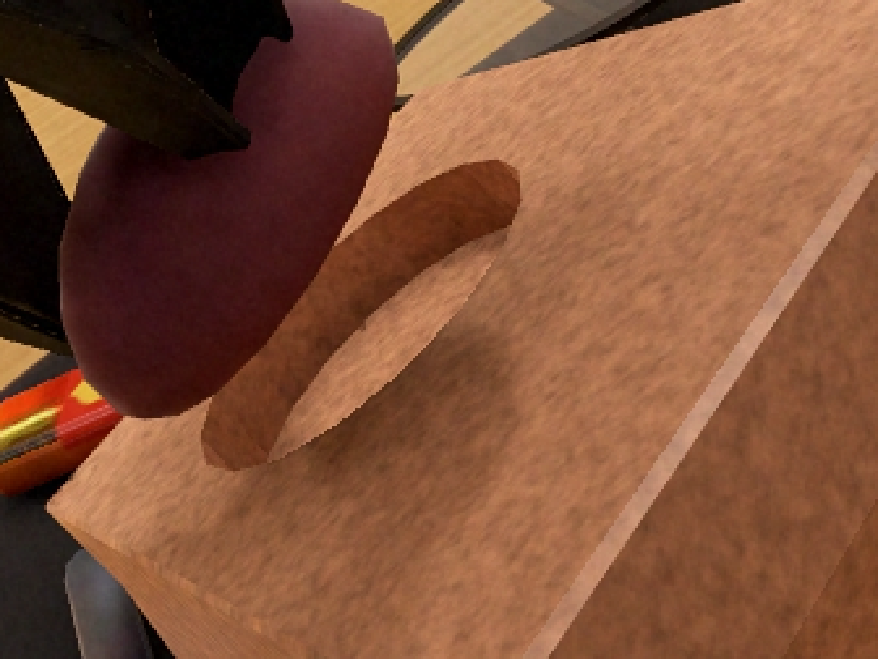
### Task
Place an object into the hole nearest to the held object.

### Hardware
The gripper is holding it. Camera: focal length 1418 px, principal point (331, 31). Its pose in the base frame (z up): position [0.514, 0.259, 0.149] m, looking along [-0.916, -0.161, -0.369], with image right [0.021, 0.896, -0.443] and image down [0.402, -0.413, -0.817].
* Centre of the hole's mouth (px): (357, 305)
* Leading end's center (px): (268, 219)
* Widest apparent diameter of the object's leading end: 456 px
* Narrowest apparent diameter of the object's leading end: 129 px
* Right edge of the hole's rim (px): (507, 160)
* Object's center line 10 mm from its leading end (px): (171, 158)
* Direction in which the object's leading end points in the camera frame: [0.80, 0.54, 0.25]
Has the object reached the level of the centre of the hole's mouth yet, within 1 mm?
No
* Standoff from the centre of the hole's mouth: 20.0 mm
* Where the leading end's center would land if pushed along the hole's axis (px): (418, 381)
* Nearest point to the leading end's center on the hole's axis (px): (232, 170)
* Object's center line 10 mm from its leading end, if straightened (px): (190, 135)
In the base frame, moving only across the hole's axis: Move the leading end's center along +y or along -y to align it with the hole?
-y
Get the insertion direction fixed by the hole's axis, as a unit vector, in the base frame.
[0.15, 0.25, -0.95]
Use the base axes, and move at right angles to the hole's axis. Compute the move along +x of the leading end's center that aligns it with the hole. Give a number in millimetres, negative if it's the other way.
-24.7
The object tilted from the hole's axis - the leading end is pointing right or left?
Right
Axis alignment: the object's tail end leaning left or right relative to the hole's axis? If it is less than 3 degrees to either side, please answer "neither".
Left
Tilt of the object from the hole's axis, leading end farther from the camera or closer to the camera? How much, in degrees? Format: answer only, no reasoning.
Farther, 3 degrees
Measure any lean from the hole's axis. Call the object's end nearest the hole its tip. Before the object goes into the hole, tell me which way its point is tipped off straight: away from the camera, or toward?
Away
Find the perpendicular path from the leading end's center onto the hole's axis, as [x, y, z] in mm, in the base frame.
[-24.7, -7.9, -6.1]
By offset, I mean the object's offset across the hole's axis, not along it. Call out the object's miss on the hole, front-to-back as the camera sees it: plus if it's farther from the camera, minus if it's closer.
-26.7 mm
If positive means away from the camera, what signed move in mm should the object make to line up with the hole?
+26.7 mm
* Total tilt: 15 degrees
